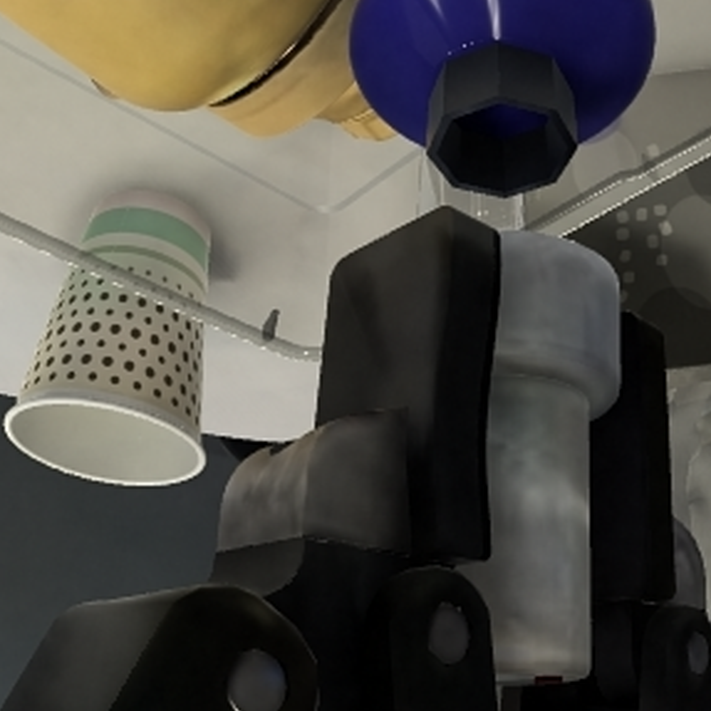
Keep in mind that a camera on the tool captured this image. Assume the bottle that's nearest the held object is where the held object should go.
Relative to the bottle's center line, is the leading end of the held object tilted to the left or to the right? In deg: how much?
Right, 1°
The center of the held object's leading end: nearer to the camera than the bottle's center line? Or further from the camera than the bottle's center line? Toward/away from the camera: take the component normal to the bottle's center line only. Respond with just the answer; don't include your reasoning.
Nearer
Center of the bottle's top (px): (502, 150)
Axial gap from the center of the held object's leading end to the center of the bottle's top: 29 mm
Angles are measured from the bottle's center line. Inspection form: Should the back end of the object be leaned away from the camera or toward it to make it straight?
The back end should be leaned 4° toward the camera.
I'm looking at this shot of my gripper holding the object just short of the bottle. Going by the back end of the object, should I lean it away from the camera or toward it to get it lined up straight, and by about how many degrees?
Toward the camera, 4°
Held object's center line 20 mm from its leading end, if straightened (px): (513, 436)
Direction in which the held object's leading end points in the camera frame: [-0.03, -0.90, 0.44]
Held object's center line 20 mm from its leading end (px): (510, 440)
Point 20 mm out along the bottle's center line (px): (505, 258)
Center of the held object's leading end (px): (508, 290)
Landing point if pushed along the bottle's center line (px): (503, 127)
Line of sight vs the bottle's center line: 47°
